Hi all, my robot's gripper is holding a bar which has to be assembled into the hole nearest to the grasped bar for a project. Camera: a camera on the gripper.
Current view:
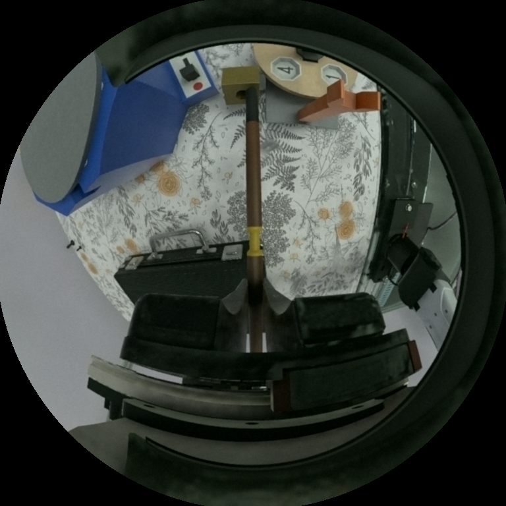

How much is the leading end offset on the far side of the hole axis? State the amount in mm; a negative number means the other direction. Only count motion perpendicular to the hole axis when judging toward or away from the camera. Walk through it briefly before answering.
Leading end at (251,89), hole at (243,94)
Gap along the axis ≈ 2.3 mm
Pushed straight in, it lands at (251,88)
Its miss has a component of 6.6 px toward the camera
Scale that way ≈ 0.61 px/mm
Offset = 6.6 / 0.61 = 10.8 mm
Answer: -10.8
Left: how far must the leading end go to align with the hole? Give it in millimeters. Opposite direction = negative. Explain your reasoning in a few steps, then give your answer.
Leading end at (251,89), hole at (243,94)
Gap along the axis ≈ 2.3 mm
Pushed straight in, it lands at (251,88)
Its miss has a component of 8.6 px right
Scale that way ≈ 0.97 px/mm
Offset = 8.6 / 0.97 = 8.9 mm
Answer: 8.9
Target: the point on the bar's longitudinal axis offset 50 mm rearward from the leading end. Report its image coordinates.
(252,124)
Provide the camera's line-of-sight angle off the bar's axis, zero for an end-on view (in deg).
43 degrees
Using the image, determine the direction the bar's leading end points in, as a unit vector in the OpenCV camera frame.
[-0.02, -1.00, -0.10]
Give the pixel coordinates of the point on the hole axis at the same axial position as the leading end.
(243,96)
